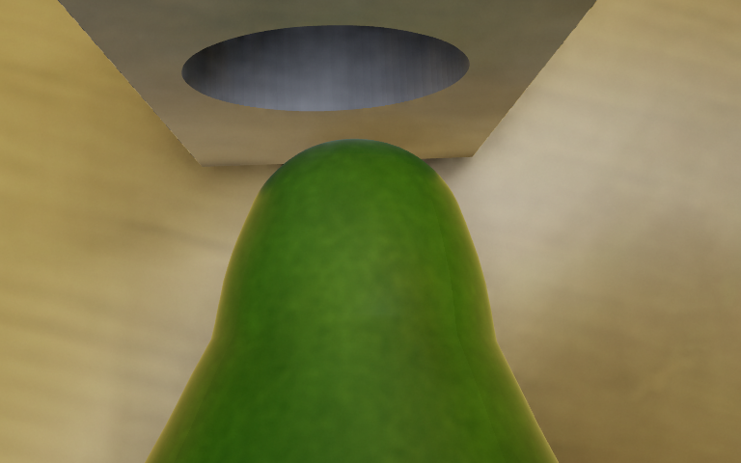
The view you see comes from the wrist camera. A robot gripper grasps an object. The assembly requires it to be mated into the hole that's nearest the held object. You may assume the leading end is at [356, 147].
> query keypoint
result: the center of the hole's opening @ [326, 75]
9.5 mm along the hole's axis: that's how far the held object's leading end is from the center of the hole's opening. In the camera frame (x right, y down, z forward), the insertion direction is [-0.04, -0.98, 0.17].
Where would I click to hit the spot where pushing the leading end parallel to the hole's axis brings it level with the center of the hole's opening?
[353, 82]

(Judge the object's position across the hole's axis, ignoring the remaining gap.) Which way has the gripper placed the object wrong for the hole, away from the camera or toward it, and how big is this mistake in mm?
Away from the camera, 4 mm.

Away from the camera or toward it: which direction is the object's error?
Away from the camera.

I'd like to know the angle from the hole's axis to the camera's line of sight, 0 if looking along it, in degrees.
73.1

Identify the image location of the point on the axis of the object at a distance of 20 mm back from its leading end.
[354, 288]

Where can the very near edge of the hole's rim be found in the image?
[322, 25]

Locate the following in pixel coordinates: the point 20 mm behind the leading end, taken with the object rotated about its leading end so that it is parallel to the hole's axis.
[362, 289]

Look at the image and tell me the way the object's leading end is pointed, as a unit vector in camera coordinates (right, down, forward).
[0.01, -0.97, 0.26]

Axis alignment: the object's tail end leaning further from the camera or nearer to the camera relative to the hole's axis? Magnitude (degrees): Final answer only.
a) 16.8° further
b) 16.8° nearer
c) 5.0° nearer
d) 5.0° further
c

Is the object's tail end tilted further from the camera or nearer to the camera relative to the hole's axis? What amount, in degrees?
5.0° nearer

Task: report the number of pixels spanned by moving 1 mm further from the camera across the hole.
2.1

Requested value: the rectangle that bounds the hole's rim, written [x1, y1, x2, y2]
[182, 25, 469, 111]

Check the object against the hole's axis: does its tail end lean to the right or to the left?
left

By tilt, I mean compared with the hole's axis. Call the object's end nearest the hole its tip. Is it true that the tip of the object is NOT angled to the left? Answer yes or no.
yes
